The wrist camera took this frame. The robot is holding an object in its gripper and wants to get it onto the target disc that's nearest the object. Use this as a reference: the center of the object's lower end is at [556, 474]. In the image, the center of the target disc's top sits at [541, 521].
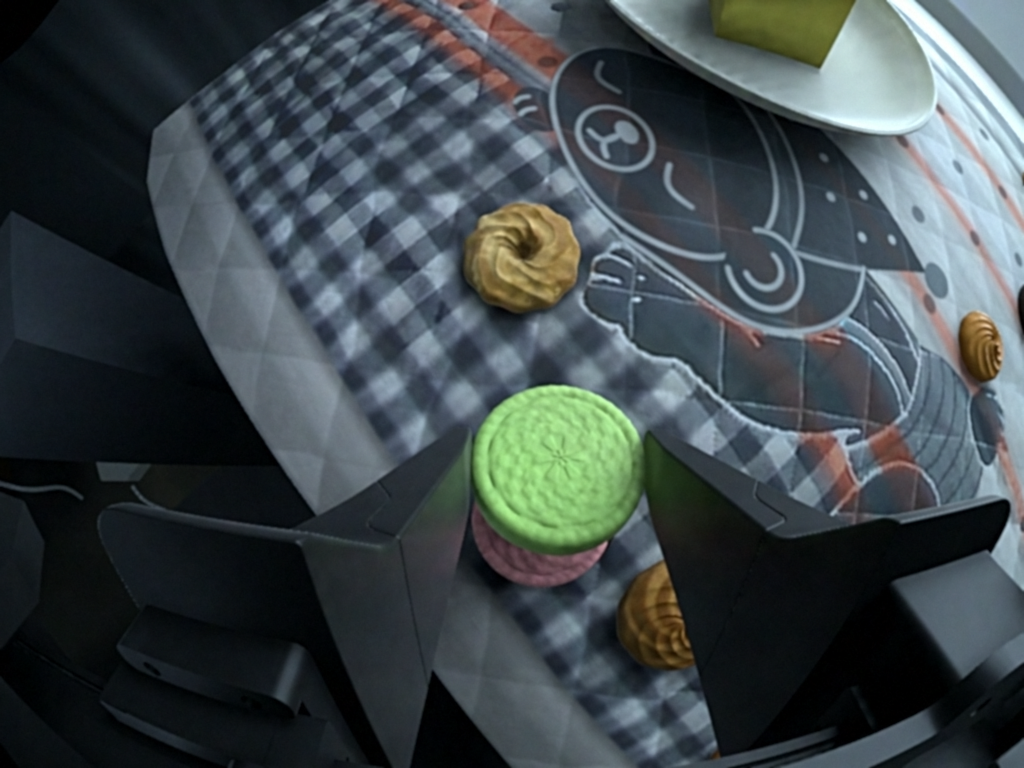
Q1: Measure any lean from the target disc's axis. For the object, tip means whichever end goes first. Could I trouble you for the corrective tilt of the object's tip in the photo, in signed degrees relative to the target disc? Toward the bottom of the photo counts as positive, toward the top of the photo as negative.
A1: -25°
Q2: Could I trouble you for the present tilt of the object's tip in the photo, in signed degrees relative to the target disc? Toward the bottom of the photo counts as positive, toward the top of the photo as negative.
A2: +25°
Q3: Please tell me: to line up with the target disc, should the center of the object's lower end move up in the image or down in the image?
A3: down
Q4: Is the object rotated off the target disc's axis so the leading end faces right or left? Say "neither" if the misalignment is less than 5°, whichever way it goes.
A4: neither
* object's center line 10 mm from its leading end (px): [560, 457]
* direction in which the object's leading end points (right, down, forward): [-0.01, 0.56, 0.83]
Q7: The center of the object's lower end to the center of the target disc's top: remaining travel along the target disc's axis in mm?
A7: Unclear from nearly end-on: roughly 7 to 21 mm. A look from the side would settle it.
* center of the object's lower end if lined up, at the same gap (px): [541, 528]
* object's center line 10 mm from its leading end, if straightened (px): [557, 476]
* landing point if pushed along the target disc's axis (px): [554, 473]
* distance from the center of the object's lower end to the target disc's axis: 13.8 mm
